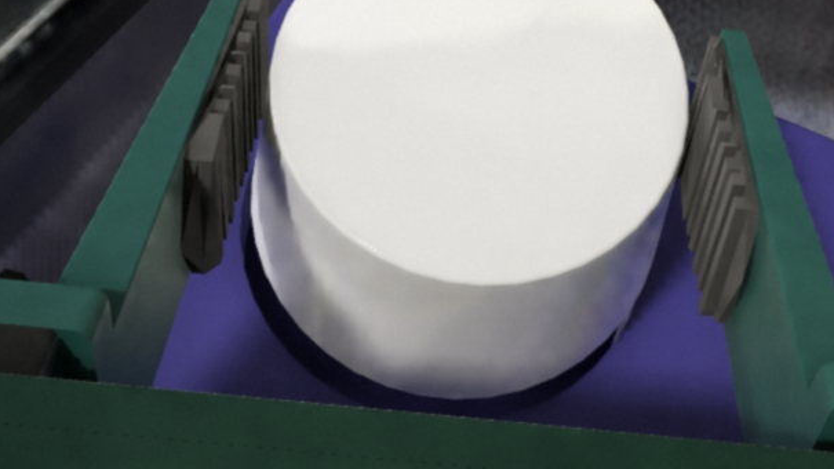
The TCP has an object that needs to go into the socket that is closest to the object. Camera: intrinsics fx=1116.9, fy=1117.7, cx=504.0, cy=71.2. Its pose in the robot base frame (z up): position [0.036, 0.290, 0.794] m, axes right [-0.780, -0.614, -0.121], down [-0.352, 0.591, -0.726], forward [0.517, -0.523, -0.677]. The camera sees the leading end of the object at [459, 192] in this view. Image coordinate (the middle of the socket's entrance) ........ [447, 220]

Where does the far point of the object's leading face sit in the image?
[499, 22]

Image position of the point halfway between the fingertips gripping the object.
[480, 62]

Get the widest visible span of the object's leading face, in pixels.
406

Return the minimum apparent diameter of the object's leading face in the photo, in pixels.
379

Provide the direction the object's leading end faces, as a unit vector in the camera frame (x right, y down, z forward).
[-0.12, 0.46, 0.88]

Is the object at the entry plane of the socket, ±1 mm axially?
no

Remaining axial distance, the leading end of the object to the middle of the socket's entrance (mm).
12 mm

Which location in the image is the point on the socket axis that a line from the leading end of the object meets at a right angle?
[453, 193]

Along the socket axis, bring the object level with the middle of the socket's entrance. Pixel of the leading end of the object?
[452, 219]

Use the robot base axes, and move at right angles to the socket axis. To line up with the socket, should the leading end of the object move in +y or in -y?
+y

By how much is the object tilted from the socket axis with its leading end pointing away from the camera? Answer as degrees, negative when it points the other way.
7

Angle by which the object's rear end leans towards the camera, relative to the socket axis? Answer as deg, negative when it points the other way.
7

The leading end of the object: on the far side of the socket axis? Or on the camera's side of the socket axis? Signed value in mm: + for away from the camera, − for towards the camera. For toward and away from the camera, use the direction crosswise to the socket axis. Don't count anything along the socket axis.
0

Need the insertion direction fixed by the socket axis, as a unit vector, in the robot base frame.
[0.34, 0.00, -0.94]

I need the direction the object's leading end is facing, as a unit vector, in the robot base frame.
[0.38, -0.12, -0.92]
